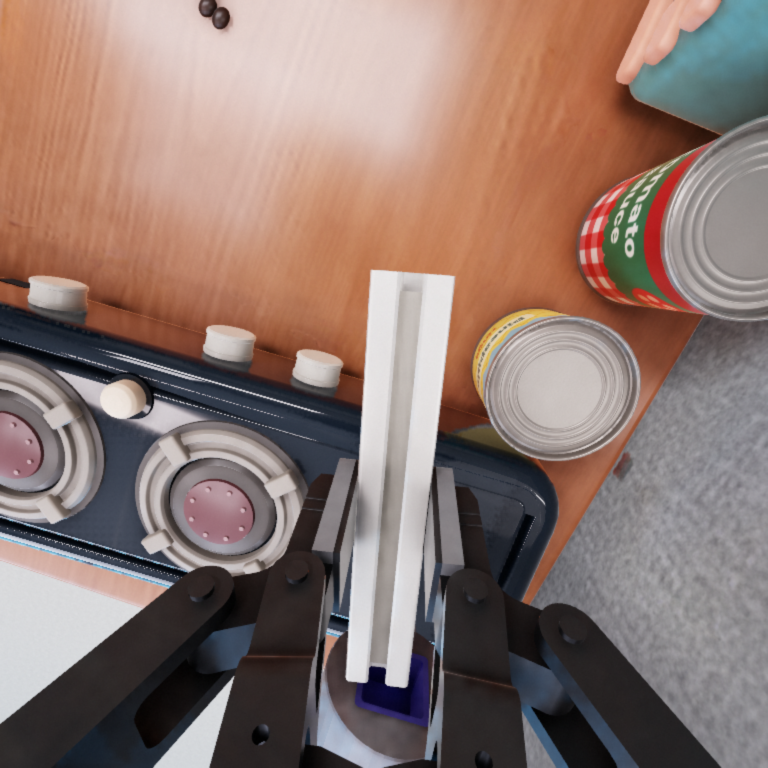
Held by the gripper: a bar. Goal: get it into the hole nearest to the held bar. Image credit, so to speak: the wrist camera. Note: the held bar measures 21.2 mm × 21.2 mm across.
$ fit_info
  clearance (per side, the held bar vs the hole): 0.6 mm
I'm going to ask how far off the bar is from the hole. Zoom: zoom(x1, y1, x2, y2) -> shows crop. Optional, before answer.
zoom(230, 460, 530, 760)
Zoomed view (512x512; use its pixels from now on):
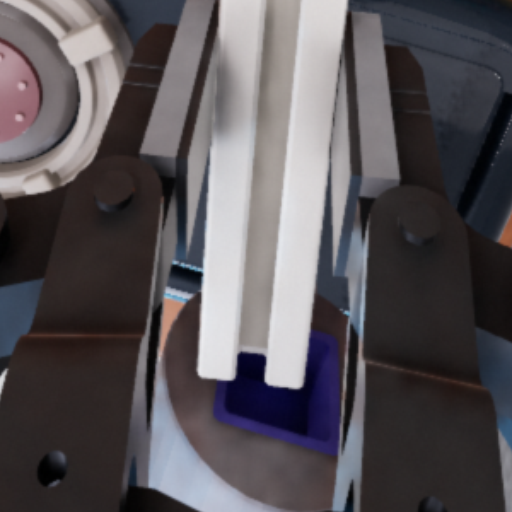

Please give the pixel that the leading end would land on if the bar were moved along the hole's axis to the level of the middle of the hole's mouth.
[241, 370]

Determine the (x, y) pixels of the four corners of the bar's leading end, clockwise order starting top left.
[210, 286], [304, 296], [303, 389], [196, 376]

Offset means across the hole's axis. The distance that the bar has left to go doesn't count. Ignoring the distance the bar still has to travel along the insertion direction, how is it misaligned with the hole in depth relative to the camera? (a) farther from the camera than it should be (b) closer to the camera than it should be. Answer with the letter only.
b

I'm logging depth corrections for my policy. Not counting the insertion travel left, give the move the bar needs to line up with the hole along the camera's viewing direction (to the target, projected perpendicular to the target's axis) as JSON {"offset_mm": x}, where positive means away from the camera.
{"offset_mm": 3.7}

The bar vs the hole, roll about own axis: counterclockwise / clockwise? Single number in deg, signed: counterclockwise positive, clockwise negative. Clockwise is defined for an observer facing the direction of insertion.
1

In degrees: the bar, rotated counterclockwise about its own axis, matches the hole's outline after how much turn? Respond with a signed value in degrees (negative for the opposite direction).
-1

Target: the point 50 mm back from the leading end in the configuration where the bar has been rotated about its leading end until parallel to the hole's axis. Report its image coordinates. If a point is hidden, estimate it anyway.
[322, 137]

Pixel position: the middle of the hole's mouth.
[280, 374]

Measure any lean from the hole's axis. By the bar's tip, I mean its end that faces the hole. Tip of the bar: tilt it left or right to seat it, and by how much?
Left by 11°

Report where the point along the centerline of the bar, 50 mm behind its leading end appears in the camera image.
[272, 129]

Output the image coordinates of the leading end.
[253, 334]

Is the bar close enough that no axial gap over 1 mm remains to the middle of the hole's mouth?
no
